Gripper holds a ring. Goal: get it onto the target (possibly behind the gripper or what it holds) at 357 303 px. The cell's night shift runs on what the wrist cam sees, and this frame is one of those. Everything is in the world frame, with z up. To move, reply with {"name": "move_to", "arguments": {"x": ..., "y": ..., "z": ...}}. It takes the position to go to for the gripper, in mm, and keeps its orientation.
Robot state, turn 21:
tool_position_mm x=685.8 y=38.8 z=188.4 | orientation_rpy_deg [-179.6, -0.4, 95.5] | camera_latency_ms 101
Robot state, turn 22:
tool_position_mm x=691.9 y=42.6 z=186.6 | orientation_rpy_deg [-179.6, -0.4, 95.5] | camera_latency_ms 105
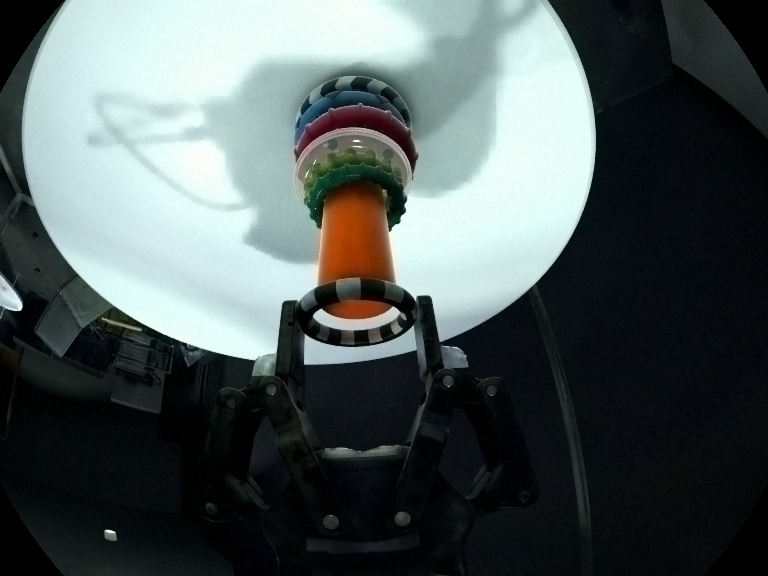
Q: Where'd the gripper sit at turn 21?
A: x=685.8 y=38.8 z=188.4
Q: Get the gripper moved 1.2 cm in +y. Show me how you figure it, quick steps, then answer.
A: Now at x=691.9 y=42.6 z=186.6
Move by x=0.0 y=12.0 z=0.0
x: 691.9 + 0.0 = 691.9
y: 42.6 + 12.0 = 54.6
z: 186.6 + 0.0 = 186.6
So: {"name": "move_to", "arguments": {"x": 691.9, "y": 54.6, "z": 186.6}}
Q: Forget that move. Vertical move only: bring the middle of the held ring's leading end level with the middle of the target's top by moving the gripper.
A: {"name": "move_to", "arguments": {"x": 691.9, "y": 42.6, "z": 185.4}}
